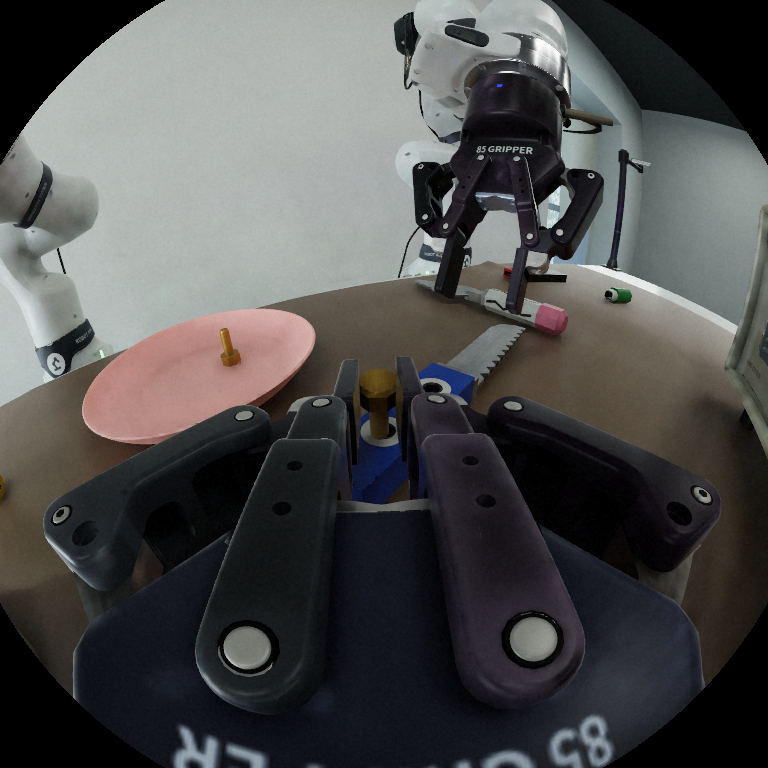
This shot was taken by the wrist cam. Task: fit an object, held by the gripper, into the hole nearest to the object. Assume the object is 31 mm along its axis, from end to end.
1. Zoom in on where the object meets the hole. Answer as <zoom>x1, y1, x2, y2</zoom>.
<zoom>330, 360, 440, 470</zoom>
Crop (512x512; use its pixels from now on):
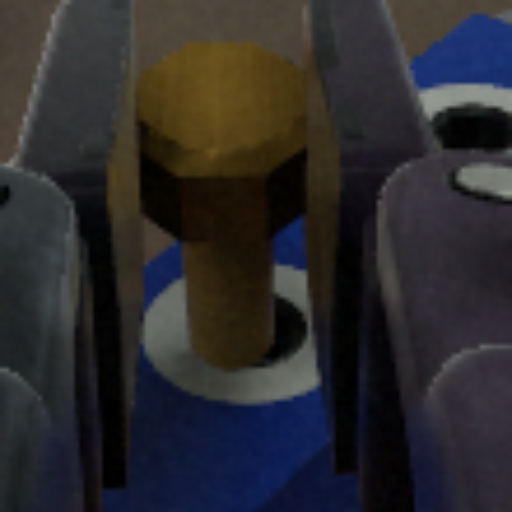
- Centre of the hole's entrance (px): [248, 328]
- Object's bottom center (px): [231, 347]
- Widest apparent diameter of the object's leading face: 80 px
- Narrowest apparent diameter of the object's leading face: 60 px
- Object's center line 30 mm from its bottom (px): [221, 100]
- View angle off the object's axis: 40 deg
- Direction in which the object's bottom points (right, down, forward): [0.02, 0.76, 0.64]
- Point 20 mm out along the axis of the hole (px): [244, 160]
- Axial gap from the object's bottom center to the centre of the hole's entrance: 2.6 mm
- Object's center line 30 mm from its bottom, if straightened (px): [223, 72]
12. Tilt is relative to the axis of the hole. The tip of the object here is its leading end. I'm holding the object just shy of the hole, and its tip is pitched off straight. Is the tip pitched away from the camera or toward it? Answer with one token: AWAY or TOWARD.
AWAY
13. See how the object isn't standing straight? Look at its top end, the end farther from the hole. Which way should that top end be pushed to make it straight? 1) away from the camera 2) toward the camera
1
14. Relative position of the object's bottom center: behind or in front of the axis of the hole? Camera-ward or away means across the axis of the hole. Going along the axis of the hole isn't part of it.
In front
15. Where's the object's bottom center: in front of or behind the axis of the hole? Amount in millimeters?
In front, 5.5 mm
